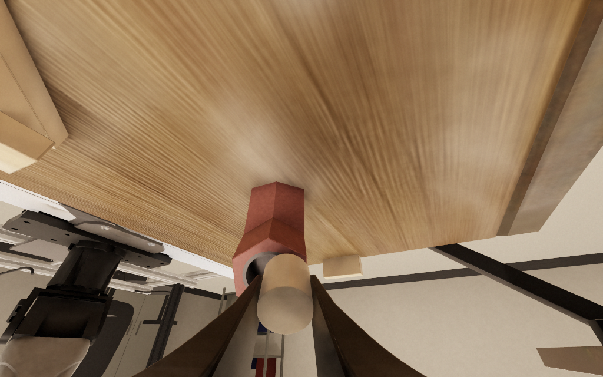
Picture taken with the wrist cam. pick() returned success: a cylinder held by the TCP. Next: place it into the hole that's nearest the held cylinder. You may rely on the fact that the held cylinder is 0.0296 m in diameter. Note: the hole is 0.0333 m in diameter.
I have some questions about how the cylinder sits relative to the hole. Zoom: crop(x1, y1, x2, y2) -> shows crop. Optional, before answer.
crop(230, 190, 370, 330)
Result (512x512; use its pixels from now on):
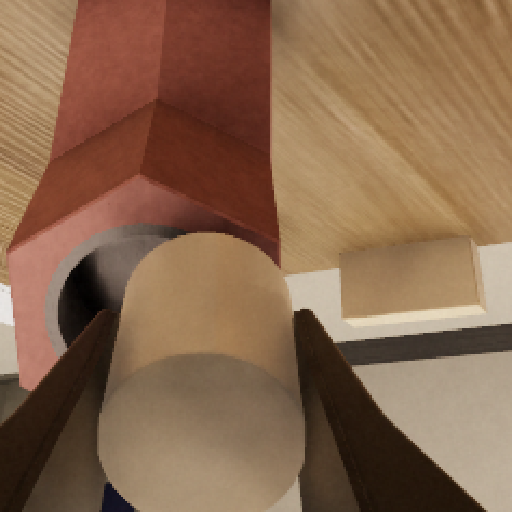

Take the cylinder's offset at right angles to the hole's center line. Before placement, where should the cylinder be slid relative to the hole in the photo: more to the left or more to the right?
It should be slid more to the left.

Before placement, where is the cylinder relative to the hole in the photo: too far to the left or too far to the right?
It's too far to the right.

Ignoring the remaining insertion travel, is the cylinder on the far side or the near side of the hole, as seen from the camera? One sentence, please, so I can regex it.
It is on the near side.

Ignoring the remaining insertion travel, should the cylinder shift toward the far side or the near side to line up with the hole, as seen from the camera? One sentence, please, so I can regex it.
It should shift toward the far side.
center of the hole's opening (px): x=147, y=316
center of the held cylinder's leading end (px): x=208, y=306
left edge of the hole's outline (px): x=56, y=310
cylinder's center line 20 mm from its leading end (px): x=204, y=389
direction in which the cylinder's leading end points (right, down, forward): [-0.03, -0.25, 0.97]
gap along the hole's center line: 7.2 mm
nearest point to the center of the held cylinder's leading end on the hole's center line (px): x=143, y=342
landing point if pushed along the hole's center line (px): x=209, y=282
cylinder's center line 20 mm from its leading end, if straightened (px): x=205, y=388
